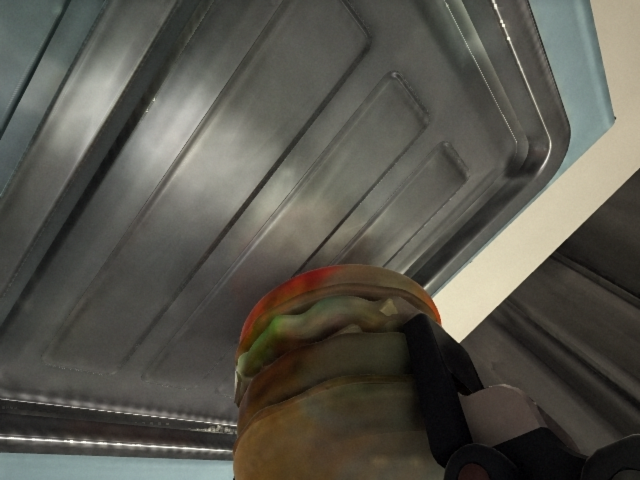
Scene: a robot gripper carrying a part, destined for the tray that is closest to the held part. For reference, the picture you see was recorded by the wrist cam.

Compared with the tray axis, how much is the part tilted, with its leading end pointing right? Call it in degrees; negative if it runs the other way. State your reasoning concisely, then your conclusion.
Leading end at (339, 332)
30 mm back along its center line: (354, 408)
If it were straight, that would be at (373, 401)
The difference has a component of 20.1 px left
At about 3.07 px/mm, that's 20.1 / 3.07 = 6.5 mm
Its rear end leans asin(6.5 / 30) = 13° that way, so its leading end points right
Answer: 13
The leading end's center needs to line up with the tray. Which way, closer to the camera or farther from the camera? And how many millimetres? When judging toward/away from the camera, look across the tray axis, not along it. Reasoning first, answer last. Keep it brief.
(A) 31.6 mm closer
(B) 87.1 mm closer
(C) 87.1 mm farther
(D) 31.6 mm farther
Leading end at (339, 332), tray at (279, 276)
Gap along the axis ≈ 9.9 mm
Pushed straight in, it lands at (330, 315)
Its miss has a component of 55.7 px farther from the camera
Scale that way ≈ 1.76 px/mm
Offset = 55.7 / 1.76 = 31.6 mm
Answer: A
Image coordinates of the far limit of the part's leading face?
(356, 378)
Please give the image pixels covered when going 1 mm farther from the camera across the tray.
2.1
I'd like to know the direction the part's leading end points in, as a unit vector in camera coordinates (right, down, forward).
[-0.11, -0.57, 0.81]
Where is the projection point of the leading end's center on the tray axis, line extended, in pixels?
(285, 294)
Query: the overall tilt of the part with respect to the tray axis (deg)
13°
